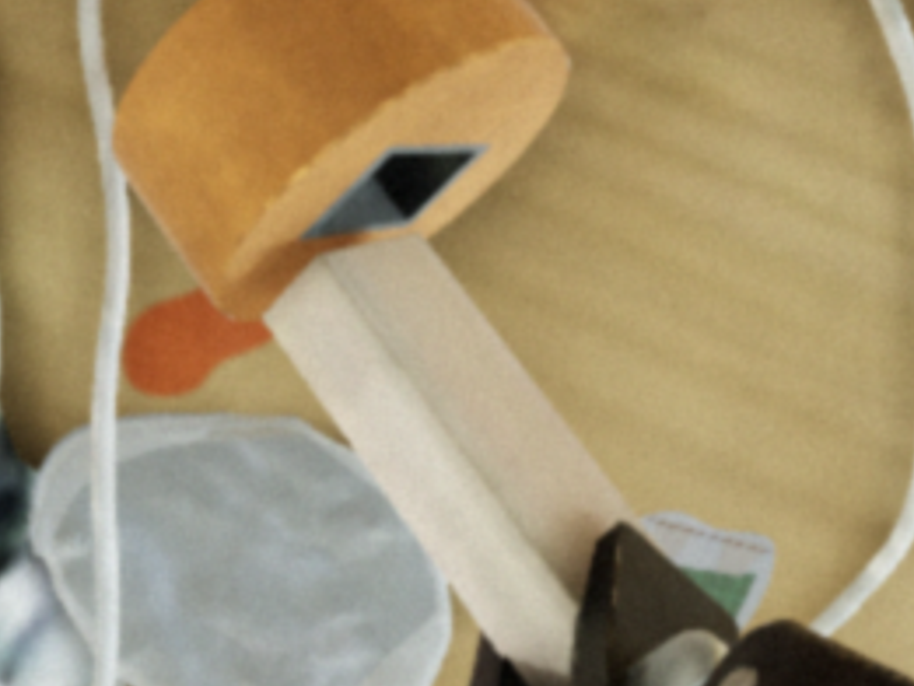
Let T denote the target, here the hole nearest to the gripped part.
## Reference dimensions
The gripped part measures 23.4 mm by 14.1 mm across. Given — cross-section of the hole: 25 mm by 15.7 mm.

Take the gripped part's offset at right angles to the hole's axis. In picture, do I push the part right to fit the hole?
Yes
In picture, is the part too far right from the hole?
No
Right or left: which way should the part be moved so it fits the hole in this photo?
right
